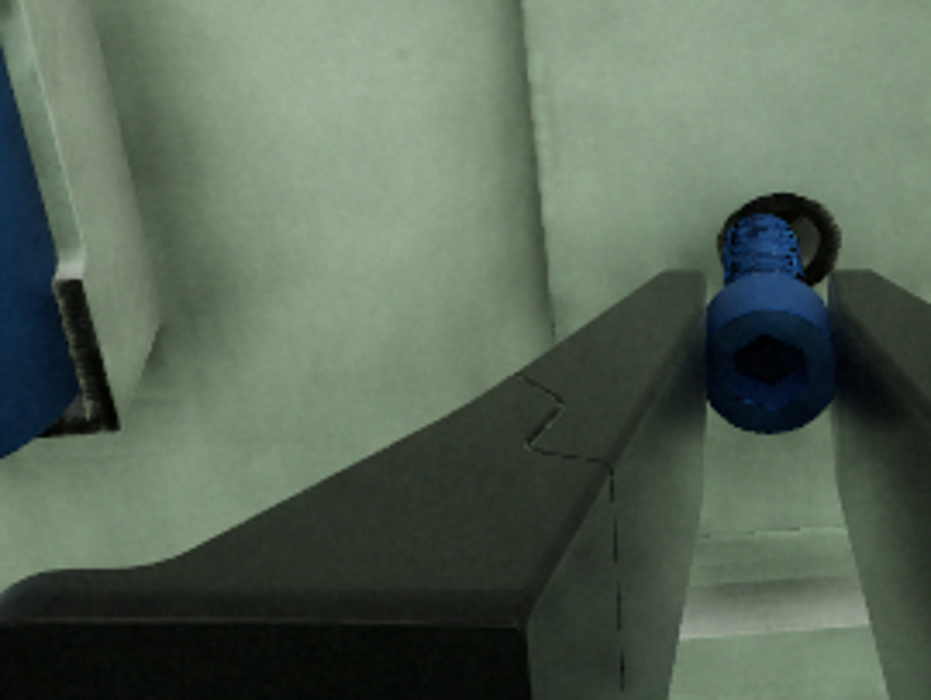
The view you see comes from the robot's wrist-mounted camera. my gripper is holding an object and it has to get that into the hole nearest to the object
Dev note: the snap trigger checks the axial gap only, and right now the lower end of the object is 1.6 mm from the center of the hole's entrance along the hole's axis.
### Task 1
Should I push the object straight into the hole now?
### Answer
Not yet. Swing the object's back end 3 deg to the right and 10 deg further from the camera, pivoting on its leading end. Move the object 2 mm to the right and 1 mm further from the camera. Then push it straight in.
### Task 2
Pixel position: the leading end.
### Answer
(761, 249)
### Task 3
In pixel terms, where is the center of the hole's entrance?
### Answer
(778, 246)
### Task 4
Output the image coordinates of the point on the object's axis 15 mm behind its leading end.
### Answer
(765, 311)
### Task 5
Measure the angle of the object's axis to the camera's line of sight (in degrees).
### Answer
23 deg
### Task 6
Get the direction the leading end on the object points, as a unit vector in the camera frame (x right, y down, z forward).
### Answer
[0.05, -0.33, 0.94]
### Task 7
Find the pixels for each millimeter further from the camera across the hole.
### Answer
8.1
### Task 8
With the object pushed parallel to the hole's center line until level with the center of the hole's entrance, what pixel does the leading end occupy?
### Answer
(759, 241)
